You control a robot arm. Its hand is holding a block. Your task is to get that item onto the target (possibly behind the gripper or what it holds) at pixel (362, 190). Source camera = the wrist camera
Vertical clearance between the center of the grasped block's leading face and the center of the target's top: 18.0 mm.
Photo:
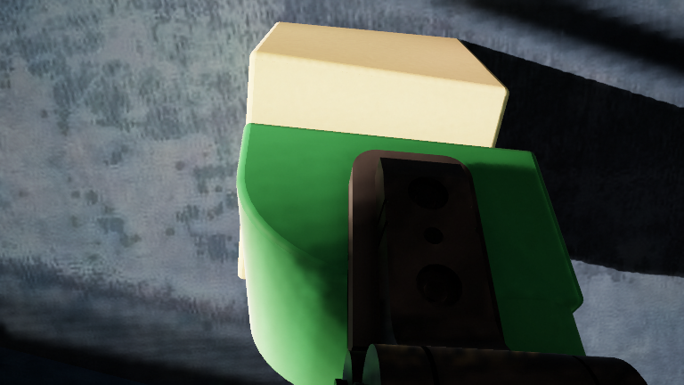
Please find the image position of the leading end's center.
x=372, y=223
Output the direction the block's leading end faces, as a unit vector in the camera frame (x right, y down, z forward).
[-0.01, -0.78, 0.62]
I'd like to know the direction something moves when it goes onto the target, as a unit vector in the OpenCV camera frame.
[-0.01, -0.45, 0.89]
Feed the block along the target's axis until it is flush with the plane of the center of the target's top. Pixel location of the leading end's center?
x=368, y=192
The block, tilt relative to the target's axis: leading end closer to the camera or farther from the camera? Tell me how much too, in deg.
25° closer
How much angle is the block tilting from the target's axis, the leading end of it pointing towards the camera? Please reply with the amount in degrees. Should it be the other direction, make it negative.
25
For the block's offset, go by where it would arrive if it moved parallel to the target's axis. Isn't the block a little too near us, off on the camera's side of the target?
No
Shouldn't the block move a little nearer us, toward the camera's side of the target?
Yes
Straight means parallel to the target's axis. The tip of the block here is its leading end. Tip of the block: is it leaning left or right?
Right.
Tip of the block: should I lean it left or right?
Left.
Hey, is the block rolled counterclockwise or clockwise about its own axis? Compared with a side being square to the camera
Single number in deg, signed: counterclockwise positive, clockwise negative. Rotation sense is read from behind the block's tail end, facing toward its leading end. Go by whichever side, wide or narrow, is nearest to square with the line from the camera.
-11
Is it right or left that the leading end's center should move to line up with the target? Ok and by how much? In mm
1.5 mm left
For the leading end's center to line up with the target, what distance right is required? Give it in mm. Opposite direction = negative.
-1.5
